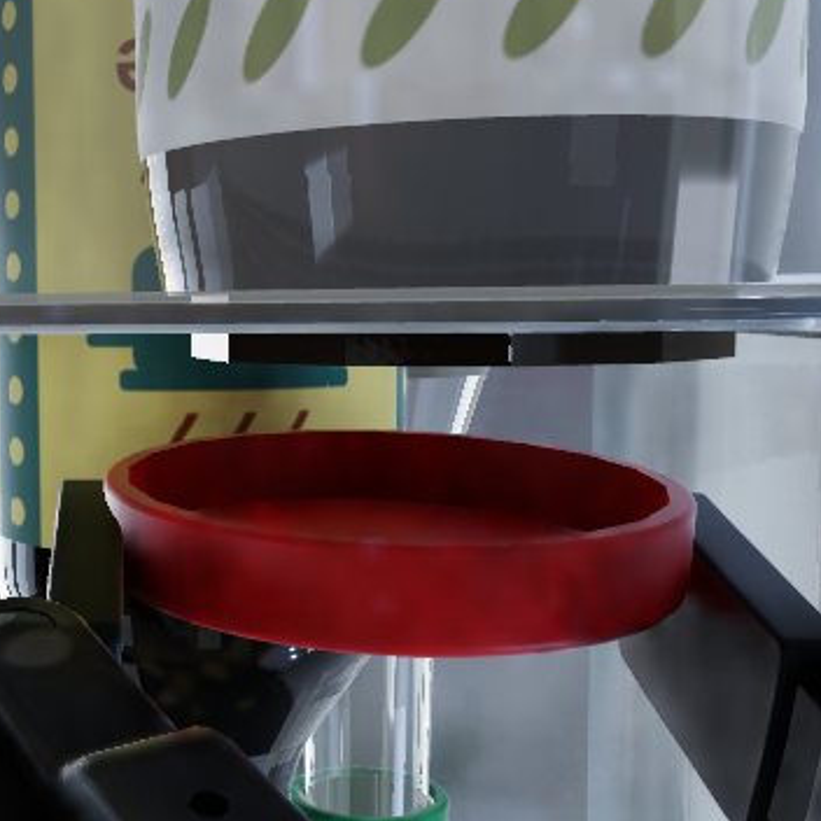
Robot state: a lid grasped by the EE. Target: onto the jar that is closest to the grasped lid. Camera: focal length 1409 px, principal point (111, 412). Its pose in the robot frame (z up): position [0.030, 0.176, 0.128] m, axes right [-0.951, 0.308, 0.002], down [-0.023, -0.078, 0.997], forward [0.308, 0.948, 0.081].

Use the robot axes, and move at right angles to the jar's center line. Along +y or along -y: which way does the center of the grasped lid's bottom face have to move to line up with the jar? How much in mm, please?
Can't tell exactly from this view: somewhere between 7.0 mm -y and 6.0 mm +y. A closer look or another angle would help.
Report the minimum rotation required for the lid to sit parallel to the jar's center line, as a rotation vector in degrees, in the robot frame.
[4, -2, 0]
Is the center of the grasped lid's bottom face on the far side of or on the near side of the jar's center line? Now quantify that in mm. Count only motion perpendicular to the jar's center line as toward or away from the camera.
Hard to tell from this view: probably between 18.0 mm to the near side and 6.0 mm to the far side. I'd look again from closer, or from another side.
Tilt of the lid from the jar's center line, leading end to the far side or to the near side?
Near side
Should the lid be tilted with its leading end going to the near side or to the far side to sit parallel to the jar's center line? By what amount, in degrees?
Far side, 4°
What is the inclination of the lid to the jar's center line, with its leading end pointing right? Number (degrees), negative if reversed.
1
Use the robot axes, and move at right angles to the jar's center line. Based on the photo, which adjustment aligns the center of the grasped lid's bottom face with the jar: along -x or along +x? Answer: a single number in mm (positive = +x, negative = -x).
-6.9
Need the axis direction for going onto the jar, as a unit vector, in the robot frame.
[0.00, 0.00, -1.00]
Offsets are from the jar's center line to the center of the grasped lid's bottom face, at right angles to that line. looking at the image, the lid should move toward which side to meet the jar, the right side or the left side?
the right side
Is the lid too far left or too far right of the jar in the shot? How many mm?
Left, 6.9 mm
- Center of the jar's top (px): (454, 356)
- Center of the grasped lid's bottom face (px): (388, 475)
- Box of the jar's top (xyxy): [194, 347, 731, 369]
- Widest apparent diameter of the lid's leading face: 592 px
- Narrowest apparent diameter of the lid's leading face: 117 px
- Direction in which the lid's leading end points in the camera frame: [0.00, -0.99, -0.16]
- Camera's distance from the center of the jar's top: 16.0 cm
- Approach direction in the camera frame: [0.00, -1.00, -0.08]
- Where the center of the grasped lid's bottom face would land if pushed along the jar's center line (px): (390, 355)
